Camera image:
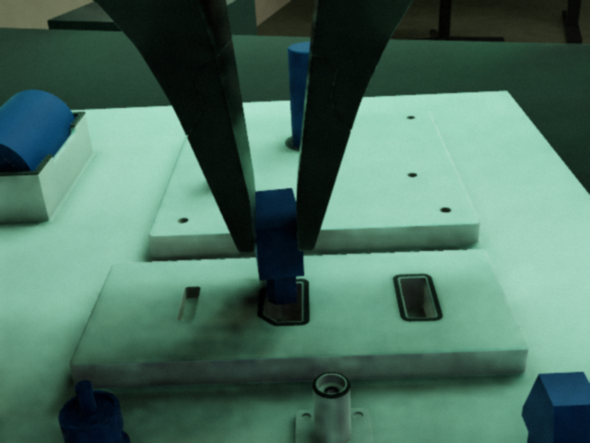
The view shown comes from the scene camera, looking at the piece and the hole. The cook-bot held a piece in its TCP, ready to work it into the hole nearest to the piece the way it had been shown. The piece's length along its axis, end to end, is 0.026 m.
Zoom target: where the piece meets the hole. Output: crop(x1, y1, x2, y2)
crop(160, 180, 370, 390)
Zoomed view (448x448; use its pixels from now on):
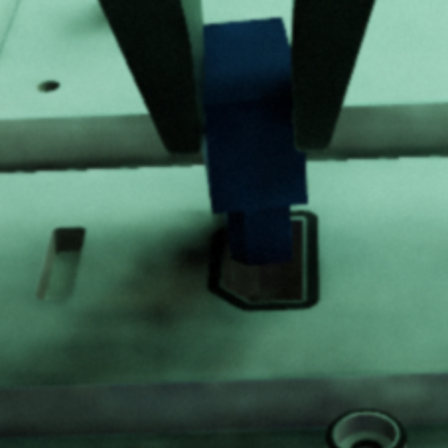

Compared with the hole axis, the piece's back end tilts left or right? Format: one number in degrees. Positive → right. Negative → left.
0.3

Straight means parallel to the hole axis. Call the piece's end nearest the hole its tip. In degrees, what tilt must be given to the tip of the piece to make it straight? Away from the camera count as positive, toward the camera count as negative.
-1.6°

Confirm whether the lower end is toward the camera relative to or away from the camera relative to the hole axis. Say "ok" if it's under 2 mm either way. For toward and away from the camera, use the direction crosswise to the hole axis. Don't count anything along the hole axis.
Away

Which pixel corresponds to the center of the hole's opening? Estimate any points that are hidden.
(264, 258)

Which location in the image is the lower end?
(255, 228)

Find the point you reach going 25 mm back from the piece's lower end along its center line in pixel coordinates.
(245, 66)

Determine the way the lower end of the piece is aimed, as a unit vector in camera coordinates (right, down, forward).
[0.04, 0.87, 0.50]

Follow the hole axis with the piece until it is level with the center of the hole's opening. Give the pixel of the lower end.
(255, 233)

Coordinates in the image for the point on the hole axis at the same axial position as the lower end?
(263, 253)

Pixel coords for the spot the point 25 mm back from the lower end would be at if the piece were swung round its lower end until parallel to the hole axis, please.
(244, 64)
